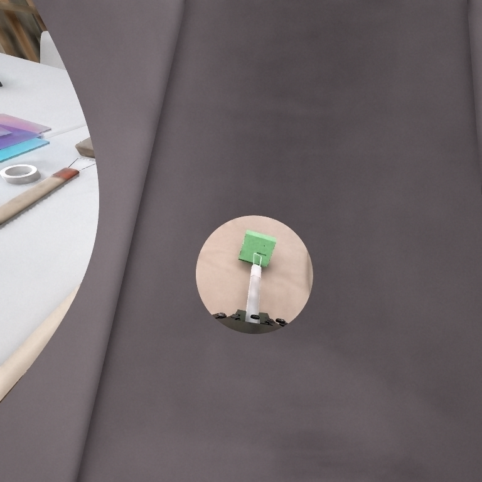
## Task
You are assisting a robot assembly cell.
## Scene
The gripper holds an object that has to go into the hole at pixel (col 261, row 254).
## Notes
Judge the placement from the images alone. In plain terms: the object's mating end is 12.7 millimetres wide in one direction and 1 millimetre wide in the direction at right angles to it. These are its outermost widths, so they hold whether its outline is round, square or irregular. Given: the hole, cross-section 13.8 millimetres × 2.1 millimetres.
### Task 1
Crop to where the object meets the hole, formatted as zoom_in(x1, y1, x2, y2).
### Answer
zoom_in(200, 220, 300, 320)
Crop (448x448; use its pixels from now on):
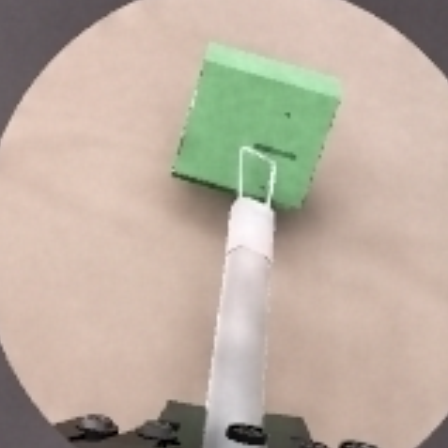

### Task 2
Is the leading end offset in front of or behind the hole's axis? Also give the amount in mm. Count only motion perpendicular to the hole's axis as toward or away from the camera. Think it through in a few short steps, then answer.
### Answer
Leading end at (258, 153), hole at (275, 151)
Gap along the axis ≈ 1.3 mm
Pushed straight in, it lands at (258, 151)
Its miss has a component of 0.6 px away from the viewer
Scale that way ≈ 2.92 px/mm
Offset = 0.6 / 2.92 = 0.2 mm
So: behind, 0.2 mm

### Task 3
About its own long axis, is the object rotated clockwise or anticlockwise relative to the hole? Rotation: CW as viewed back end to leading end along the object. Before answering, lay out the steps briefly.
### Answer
Across its leading end, its midline runs from (242, 145) to (274, 161)
Matched to the hole, that would run from (240, 148) to (275, 157)
So it's rolled about 14° clockwise
So: clockwise

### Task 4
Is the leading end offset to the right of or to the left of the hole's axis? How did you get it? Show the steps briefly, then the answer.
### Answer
Leading end at (258, 153), hole at (275, 151)
Gap along the axis ≈ 1.3 mm
Pushed straight in, it lands at (258, 151)
Its miss has a component of 16.8 px to the left
Scale that way ≈ 3.27 px/mm
Offset = 16.8 / 3.27 = 5.1 mm
So: left

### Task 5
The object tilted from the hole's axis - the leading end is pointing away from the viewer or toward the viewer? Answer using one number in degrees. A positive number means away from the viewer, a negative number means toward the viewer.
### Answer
-9

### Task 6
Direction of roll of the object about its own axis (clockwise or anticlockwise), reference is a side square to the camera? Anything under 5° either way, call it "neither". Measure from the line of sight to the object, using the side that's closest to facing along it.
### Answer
clockwise
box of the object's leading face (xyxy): [241, 143, 274, 162]
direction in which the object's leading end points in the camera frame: [0.13, -0.53, 0.84]
